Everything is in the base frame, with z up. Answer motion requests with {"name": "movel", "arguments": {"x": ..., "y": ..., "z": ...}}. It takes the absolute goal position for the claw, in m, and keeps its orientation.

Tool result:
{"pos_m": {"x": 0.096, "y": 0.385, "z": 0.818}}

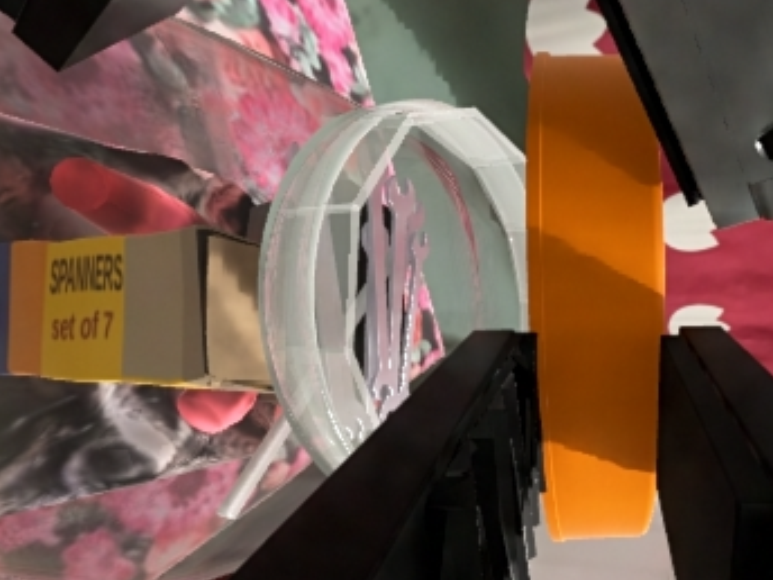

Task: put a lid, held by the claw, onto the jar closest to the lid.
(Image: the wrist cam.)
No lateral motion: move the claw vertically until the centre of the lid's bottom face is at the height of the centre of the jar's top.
{"name": "movel", "arguments": {"x": 0.096, "y": 0.385, "z": 0.798}}
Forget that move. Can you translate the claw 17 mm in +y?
{"name": "movel", "arguments": {"x": 0.096, "y": 0.402, "z": 0.818}}
